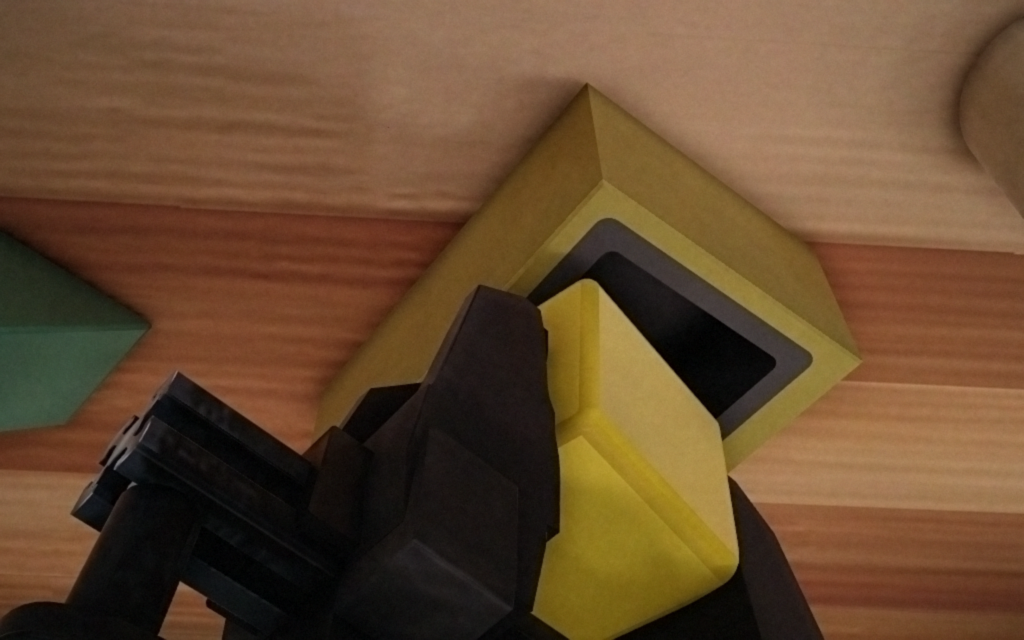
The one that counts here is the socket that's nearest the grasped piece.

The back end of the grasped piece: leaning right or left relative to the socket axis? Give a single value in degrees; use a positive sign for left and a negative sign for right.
4
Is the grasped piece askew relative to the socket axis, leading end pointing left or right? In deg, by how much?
right, 4°
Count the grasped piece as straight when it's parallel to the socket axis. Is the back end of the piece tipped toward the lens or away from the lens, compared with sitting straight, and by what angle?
Toward the lens, 3°
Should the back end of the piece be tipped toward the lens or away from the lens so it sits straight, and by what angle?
Away from the lens, 3°
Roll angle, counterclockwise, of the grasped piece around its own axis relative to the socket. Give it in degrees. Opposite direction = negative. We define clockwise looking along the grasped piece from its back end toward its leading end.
-14
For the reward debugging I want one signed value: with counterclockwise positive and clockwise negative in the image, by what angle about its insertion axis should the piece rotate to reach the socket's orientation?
14°
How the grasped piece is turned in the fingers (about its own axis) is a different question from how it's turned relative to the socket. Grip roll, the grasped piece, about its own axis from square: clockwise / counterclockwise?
clockwise
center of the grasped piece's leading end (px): (571, 397)
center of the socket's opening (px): (624, 377)
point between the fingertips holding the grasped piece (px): (574, 444)
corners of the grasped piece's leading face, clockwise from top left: (421, 375), (590, 268), (721, 420), (556, 508)
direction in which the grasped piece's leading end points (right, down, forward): [0.07, -0.55, 0.83]
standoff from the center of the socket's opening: 4 mm
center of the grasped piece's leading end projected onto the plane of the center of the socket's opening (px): (570, 378)
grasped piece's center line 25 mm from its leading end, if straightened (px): (583, 536)
